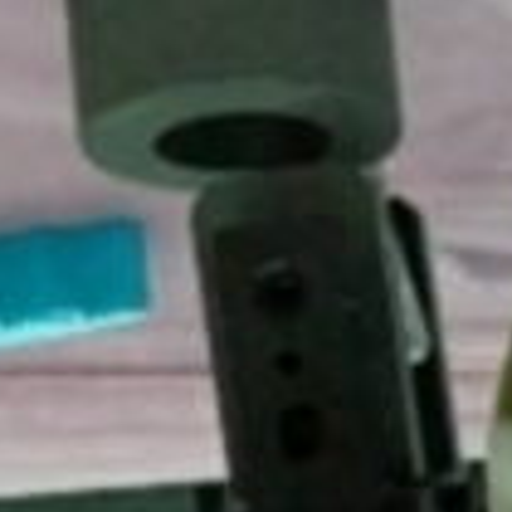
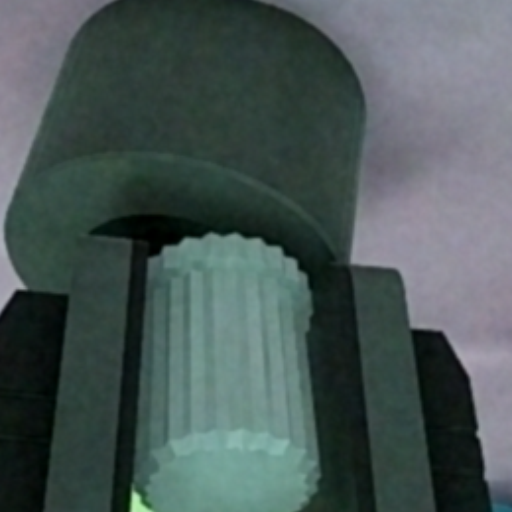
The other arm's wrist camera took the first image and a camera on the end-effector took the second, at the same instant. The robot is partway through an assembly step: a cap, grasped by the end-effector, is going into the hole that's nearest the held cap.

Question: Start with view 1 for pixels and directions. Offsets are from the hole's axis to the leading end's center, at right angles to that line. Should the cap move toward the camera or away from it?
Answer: toward

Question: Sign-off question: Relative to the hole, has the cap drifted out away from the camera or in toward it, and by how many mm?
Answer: Out away from the camera, 4 mm

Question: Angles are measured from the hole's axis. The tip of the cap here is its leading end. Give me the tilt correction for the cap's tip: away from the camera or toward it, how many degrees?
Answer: Away from the camera, 6.2°

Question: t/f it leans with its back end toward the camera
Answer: false

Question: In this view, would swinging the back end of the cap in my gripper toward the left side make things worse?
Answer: No

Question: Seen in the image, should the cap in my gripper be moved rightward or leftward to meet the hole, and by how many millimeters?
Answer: Leftward, 7 mm

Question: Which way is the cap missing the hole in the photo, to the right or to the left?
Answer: It's missing it to the right.

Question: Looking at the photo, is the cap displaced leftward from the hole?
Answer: No
